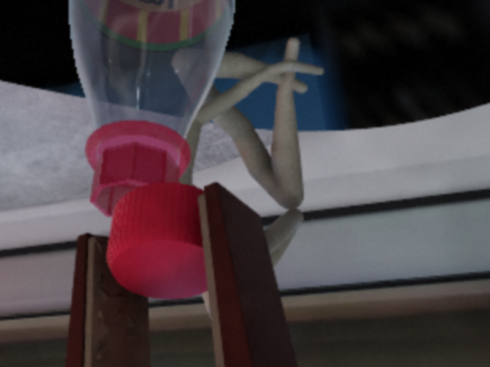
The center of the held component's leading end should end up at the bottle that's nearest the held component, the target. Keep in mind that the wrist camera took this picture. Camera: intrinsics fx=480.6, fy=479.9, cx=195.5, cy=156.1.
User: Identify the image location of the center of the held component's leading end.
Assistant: (169, 219)
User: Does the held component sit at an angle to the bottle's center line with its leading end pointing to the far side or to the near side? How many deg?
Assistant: 10° to the far side
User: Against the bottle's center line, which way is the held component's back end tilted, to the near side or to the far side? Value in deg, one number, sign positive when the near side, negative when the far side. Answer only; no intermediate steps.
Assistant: +10
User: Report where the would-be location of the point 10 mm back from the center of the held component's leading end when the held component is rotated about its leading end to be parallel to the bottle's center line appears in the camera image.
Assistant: (168, 254)
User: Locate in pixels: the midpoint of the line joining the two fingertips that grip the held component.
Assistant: (169, 229)
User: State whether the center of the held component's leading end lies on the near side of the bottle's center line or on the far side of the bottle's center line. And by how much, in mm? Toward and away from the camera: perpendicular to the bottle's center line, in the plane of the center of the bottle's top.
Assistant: 5.6 mm to the near side
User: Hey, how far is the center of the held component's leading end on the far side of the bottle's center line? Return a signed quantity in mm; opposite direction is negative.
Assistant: -5.6
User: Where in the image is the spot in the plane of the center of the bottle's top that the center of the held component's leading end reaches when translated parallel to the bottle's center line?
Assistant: (171, 195)
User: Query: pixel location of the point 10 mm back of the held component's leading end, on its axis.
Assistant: (168, 251)
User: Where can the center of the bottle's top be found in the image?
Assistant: (134, 202)
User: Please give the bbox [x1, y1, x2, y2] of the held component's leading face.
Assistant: [113, 182, 226, 251]
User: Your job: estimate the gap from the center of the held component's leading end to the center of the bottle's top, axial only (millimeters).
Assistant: 7.6
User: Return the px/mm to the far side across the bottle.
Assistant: 1.7
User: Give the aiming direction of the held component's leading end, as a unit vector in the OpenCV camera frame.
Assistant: [0.00, -0.71, 0.70]
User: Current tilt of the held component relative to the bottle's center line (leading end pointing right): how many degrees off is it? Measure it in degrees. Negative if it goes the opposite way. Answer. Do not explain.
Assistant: +1
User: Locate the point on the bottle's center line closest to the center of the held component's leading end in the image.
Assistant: (131, 226)
